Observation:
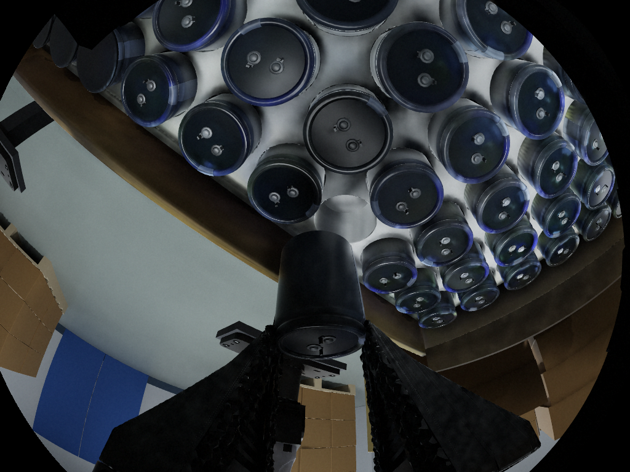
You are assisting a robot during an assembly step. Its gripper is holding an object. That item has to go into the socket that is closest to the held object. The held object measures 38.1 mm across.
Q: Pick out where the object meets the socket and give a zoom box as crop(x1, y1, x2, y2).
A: crop(220, 160, 450, 390)
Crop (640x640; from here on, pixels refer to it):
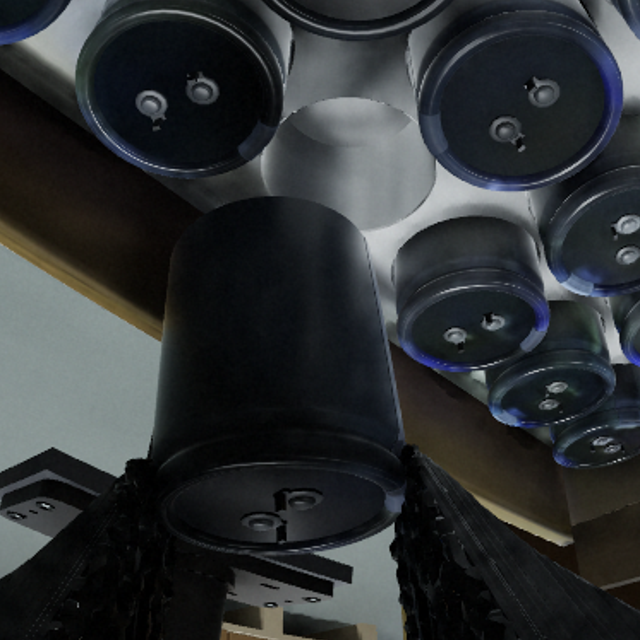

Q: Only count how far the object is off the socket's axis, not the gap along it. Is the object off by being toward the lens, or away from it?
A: Toward the lens, 1.3 mm.

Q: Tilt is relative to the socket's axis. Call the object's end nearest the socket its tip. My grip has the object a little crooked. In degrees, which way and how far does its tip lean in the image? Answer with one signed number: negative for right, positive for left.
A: 7°

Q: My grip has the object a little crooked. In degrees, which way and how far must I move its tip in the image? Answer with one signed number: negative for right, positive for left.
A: -7°

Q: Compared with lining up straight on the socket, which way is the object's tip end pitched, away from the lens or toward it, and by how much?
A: Away from the lens, 2°
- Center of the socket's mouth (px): (349, 171)
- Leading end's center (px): (271, 268)
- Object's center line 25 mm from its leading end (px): (275, 377)
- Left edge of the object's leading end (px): (170, 269)
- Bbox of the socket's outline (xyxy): [262, 99, 435, 232]
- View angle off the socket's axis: 40°
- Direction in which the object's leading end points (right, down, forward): [-0.02, -0.66, 0.75]
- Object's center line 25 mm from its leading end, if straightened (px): (256, 379)
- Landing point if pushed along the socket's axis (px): (285, 162)
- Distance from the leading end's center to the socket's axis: 14.6 mm
